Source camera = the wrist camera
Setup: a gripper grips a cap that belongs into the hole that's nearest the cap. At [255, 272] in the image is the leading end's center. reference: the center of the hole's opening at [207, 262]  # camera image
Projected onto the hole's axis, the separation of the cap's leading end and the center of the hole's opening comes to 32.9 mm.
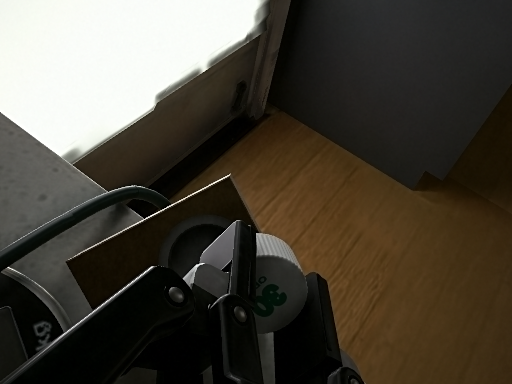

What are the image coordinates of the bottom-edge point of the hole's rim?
[207, 301]
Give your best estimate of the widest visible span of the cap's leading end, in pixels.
86
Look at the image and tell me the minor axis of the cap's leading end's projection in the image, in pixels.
74
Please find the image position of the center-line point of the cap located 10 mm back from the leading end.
[260, 287]
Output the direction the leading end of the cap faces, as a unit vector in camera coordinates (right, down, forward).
[-0.17, -0.36, 0.92]
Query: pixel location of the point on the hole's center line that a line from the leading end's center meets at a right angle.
[200, 283]
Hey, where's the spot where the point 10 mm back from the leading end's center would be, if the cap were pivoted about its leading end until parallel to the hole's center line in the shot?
[255, 279]
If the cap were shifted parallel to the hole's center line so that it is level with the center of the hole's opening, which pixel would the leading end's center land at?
[253, 253]
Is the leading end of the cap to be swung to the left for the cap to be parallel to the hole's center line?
No
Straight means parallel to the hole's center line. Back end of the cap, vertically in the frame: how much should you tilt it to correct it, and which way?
16°, up
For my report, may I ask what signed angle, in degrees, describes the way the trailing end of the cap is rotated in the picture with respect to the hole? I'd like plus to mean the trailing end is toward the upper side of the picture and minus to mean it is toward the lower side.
-16°
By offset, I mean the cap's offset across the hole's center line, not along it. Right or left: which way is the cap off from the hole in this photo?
It's off to the right.
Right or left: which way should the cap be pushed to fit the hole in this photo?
It should be pushed to the left.
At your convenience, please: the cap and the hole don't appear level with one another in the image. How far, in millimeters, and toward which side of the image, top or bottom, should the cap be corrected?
Toward the bottom, 4.0 mm
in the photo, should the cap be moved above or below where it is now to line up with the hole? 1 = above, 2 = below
2
